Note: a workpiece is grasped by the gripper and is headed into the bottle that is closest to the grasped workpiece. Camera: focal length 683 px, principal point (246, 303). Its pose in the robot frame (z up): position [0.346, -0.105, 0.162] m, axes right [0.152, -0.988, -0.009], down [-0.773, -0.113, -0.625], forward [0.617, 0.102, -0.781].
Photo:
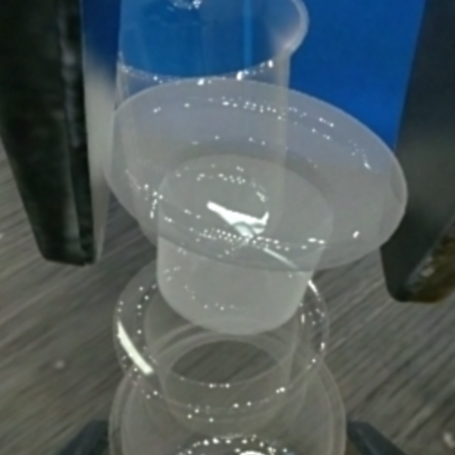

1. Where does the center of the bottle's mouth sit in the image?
(220, 316)
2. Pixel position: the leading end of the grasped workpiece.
(230, 281)
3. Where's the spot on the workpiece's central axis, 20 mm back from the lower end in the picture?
(256, 165)
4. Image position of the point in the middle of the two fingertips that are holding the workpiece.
(242, 204)
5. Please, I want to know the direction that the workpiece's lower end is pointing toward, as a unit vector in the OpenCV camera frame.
[-0.18, 0.72, 0.67]
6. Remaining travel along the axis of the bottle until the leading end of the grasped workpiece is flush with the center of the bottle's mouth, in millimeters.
6 mm
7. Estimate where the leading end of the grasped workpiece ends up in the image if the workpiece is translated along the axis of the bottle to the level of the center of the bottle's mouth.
(231, 308)
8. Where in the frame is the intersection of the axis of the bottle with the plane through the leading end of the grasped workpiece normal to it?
(218, 289)
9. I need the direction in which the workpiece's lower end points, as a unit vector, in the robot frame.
[-0.16, 0.17, -0.97]
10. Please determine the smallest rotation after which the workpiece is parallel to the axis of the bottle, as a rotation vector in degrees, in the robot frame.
[-10, -9, 0]
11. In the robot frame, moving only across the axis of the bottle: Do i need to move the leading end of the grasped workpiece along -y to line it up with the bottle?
No
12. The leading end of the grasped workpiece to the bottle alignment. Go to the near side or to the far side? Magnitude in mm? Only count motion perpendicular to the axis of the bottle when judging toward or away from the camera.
Near side, 1 mm
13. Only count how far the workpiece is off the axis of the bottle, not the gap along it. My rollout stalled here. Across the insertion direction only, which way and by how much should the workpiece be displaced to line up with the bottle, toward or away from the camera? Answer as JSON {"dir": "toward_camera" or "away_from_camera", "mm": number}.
{"dir": "toward_camera", "mm": 1}
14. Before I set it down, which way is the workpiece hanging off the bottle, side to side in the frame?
Right
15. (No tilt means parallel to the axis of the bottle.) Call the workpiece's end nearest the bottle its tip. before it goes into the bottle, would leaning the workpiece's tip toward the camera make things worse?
yes
